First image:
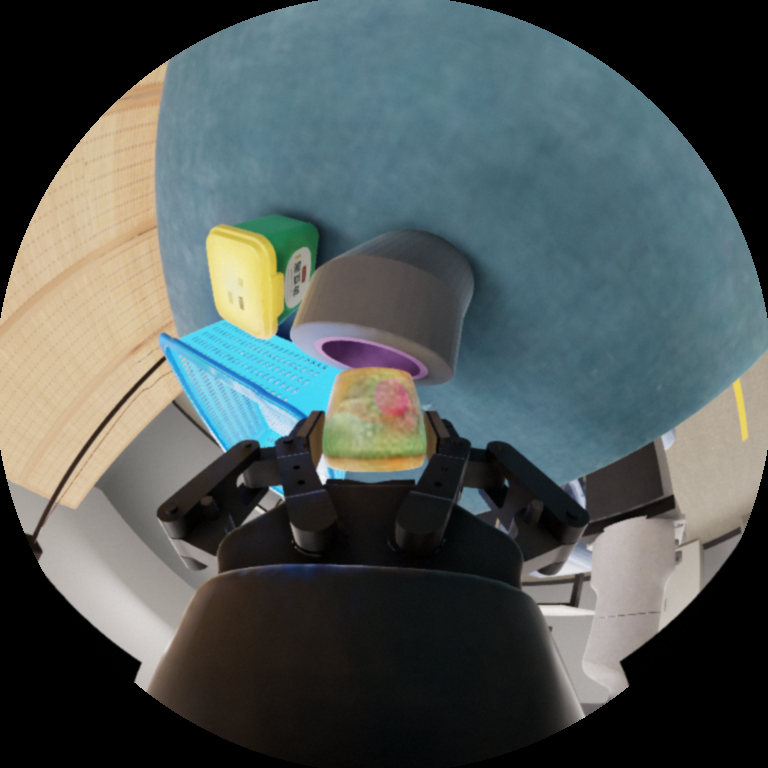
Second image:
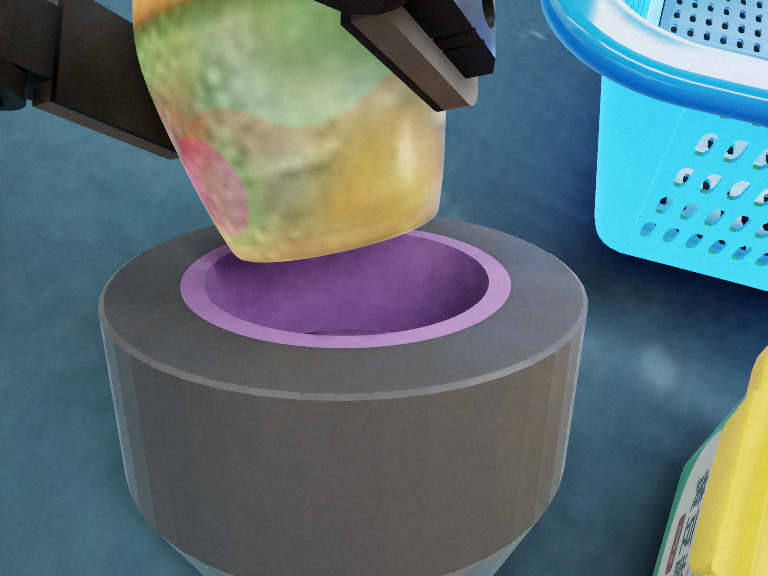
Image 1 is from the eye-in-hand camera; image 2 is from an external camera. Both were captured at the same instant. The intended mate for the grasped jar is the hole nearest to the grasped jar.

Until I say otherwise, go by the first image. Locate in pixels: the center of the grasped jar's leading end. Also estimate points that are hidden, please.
(373, 375)
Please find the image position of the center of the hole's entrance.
(370, 361)
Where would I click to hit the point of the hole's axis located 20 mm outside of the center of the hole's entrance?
(361, 393)
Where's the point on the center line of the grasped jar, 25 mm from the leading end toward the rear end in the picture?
(374, 417)
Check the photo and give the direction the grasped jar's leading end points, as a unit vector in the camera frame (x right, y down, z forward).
[-0.01, -0.98, 0.18]
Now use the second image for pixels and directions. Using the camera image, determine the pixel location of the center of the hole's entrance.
(347, 272)
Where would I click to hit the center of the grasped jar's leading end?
(337, 233)
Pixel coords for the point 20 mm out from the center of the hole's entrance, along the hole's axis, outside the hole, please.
(347, 180)
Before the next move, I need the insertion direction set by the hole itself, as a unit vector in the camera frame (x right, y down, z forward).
[-0.01, 0.92, 0.39]
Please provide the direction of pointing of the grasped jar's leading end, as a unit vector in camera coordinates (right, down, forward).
[0.20, 0.94, 0.26]
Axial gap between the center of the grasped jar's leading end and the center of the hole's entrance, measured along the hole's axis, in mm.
7.4 mm
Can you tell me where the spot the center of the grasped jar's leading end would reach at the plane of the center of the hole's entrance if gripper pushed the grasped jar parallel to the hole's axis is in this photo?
(337, 265)
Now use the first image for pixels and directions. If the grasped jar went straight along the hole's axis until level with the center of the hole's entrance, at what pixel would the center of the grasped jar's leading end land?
(376, 364)
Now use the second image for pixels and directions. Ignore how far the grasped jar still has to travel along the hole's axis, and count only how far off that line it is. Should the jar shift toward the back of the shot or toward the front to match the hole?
Toward the front
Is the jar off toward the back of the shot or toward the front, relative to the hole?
Toward the back
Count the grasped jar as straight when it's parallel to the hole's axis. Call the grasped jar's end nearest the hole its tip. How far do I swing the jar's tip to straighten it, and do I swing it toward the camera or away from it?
7.8°, away from the camera
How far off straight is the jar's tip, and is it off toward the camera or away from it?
7.8°, toward the camera
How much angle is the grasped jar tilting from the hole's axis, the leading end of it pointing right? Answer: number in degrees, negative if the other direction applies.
11.9
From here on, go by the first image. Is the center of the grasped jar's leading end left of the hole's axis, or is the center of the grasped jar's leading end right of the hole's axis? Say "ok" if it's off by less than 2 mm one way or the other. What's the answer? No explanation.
Right
